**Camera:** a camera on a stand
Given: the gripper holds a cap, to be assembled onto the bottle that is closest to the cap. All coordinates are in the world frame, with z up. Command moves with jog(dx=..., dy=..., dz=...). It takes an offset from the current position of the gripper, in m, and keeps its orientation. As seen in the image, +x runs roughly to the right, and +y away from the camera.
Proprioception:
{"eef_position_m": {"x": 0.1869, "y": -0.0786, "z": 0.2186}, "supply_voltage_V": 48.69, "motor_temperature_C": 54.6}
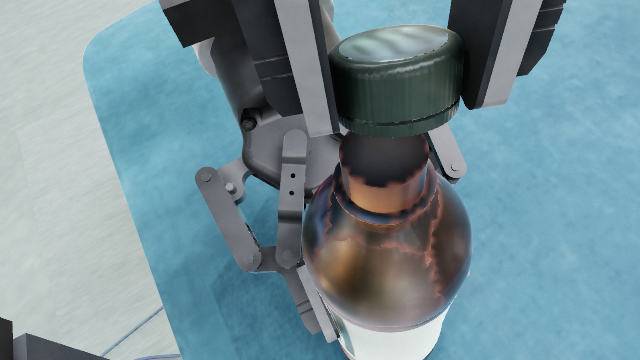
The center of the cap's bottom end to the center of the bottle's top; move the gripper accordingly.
jog(dx=-0.0030, dy=0.0025, dz=-0.0191)

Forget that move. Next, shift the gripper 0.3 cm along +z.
jog(dx=0.0000, dy=0.0000, dz=0.0030)
